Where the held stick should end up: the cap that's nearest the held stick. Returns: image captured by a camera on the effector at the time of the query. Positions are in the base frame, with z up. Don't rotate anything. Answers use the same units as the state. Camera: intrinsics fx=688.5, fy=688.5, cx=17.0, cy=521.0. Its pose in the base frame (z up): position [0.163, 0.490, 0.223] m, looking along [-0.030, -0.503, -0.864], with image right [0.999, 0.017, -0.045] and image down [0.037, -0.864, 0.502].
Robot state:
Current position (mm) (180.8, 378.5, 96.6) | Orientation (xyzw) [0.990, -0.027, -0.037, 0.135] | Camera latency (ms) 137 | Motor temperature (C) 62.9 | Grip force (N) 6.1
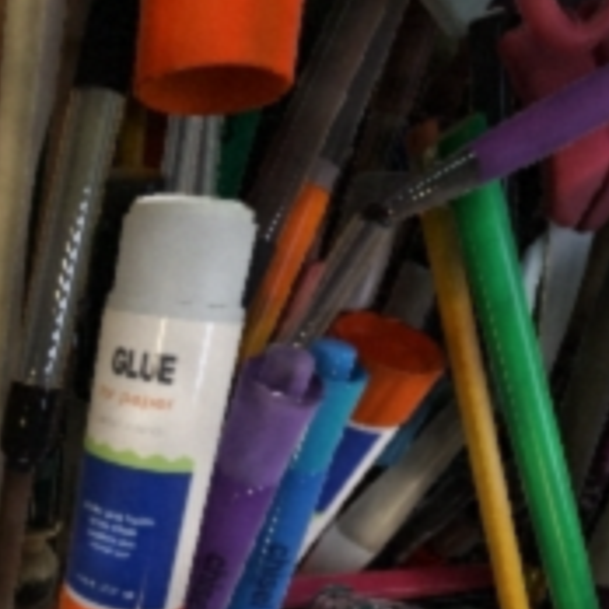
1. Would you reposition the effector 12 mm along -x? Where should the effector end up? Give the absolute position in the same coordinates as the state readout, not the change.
(168.8, 378.5, 96.6)
